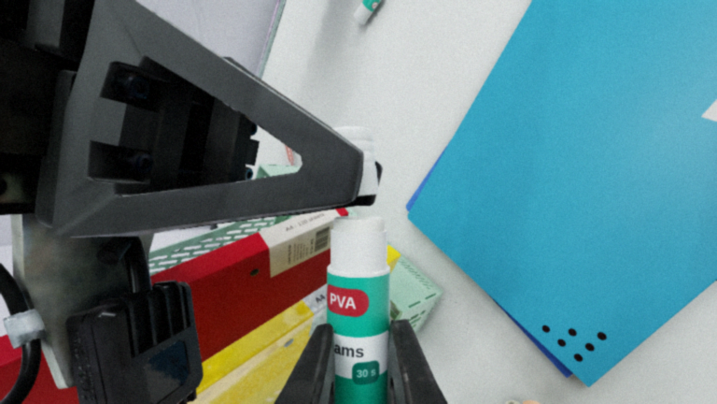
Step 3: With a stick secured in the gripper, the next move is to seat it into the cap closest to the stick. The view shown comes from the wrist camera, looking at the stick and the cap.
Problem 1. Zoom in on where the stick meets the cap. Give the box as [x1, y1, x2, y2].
[230, 104, 530, 404]
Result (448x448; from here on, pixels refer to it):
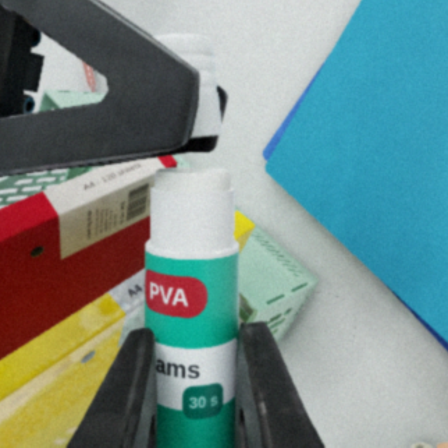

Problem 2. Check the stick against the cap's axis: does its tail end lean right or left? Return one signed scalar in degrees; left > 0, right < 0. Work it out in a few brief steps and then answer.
Leading end at (192, 169)
50 mm back along its center line: (191, 410)
If it were straight, that would be at (218, 410)
The difference has a component of 27.2 px left
At about 4.83 px/mm, that's 27.2 / 4.83 = 5.6 mm
Its tail end leans asin(5.6 / 50) = 6° that way, so its leading end points right
Answer: +6

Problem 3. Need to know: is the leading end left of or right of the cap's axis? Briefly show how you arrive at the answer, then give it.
Leading end at (192, 169), cap at (175, 139)
Gap along the axis ≈ 6.5 mm
Pushed straight in, it lands at (189, 137)
Its miss has a component of 13.7 px right
Scale that way ≈ 4.8 px/mm
Offset = 13.7 / 4.8 = 2.9 mm
Answer: Right
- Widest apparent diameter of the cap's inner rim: 84 px
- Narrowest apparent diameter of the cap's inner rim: 2 px
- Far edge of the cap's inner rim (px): (176, 140)
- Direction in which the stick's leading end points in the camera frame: [0.01, -1.00, -0.01]
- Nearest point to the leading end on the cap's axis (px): (179, 170)
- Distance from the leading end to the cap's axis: 3.3 mm
